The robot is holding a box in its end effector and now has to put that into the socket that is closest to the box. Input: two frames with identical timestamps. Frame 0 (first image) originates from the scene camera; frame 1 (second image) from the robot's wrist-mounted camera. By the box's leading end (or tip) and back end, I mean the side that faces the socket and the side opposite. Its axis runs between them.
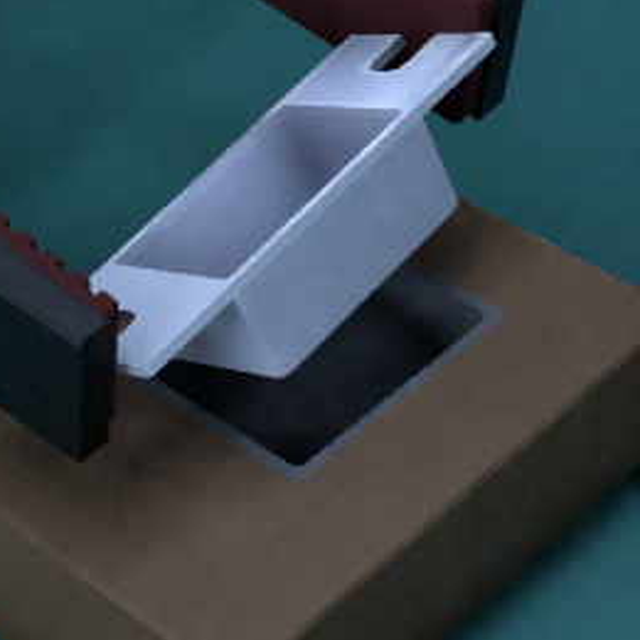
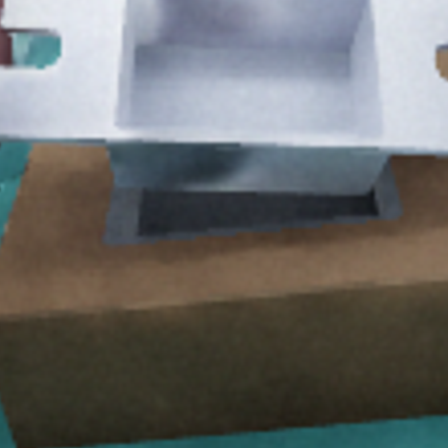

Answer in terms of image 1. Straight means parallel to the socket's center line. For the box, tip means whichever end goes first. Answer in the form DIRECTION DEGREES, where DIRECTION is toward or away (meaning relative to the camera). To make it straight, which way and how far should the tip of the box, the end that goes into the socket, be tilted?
away 11

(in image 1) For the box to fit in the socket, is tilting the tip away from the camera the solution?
Yes

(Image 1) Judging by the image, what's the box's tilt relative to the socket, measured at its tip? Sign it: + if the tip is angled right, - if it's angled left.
27°
